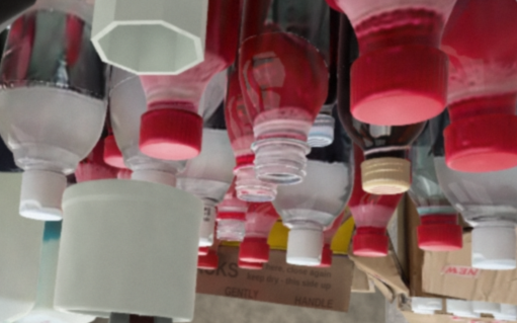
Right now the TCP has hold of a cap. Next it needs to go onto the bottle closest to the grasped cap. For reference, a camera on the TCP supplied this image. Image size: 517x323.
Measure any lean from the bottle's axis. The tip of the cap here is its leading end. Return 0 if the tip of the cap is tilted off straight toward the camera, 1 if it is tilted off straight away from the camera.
1

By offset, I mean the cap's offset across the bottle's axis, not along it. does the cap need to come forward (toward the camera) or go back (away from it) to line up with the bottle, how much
forward, 6.3 mm
